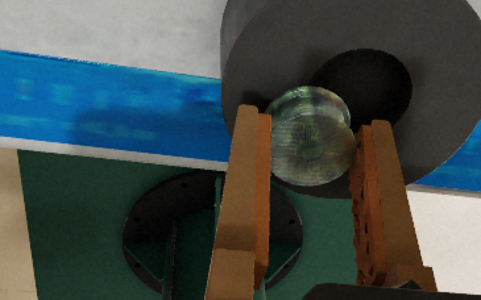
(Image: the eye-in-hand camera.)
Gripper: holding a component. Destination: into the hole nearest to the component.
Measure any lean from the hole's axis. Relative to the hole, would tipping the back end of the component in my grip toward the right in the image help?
Yes

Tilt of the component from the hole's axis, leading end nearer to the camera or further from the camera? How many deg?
nearer, 1°

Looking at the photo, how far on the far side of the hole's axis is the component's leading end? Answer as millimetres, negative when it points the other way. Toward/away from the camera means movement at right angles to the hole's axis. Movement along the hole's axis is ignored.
+1.9
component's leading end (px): [306, 122]
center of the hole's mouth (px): [359, 96]
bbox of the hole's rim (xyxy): [305, 48, 412, 140]
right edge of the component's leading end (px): [349, 111]
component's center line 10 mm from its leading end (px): [309, 149]
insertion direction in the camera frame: [-0.09, -0.51, 0.85]
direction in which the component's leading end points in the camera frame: [-0.04, -0.54, 0.84]
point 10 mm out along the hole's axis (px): [368, 120]
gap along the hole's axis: 1.5 mm
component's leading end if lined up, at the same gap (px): [360, 99]
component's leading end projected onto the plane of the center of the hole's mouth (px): [305, 118]
